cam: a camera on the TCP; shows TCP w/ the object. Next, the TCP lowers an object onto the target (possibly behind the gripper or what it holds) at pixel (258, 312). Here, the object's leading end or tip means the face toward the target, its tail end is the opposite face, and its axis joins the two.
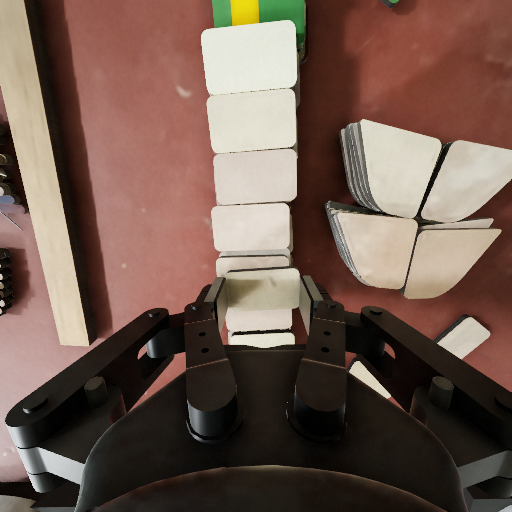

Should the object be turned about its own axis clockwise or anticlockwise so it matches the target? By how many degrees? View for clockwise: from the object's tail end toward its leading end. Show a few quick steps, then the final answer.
Across its leading end, its midline runs from [227, 289] to [298, 285]
Matched to the target, that would run from [227, 289] to [298, 285]
So it's rolled about 0°
Final answer: 0°
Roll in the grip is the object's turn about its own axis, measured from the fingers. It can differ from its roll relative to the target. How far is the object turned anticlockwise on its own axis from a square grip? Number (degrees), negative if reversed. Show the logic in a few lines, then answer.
Across its leading end, its midline runs from [227, 289] to [298, 285]
Square in the fingers, that would run from [227, 288] to [298, 287]
So it's rolled about 3° anticlockwise
Final answer: 3
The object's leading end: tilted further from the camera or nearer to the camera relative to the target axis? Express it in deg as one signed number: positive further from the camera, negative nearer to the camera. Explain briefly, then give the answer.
Leading end at [263, 287]
10 mm back along its center line: [263, 294]
If it were straight, that would be at [263, 294]
The difference has a component of 0.3 px further from the camera
At about 1.45 px/mm, that's 0.3 / 1.45 = 0.2 mm
Its tail end leans asin(0.2 / 10) = 1° that way, so its leading end points nearer to the camera
Final answer: -1
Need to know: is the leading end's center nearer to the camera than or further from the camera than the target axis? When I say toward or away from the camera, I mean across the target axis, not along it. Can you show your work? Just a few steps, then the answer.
Leading end at [263, 287], target at [258, 312]
Gap along the axis ≈ 5.3 mm
Pushed straight on, it lands at [262, 284]
Its miss has a component of 28.3 px nearer to the camera
Scale that way ≈ 1.29 px/mm
Offset = 28.3 / 1.29 = 21.9 mm
Final answer: nearer
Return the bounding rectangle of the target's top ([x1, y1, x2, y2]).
[222, 292, 292, 332]
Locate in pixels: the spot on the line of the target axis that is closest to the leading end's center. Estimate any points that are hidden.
[258, 316]
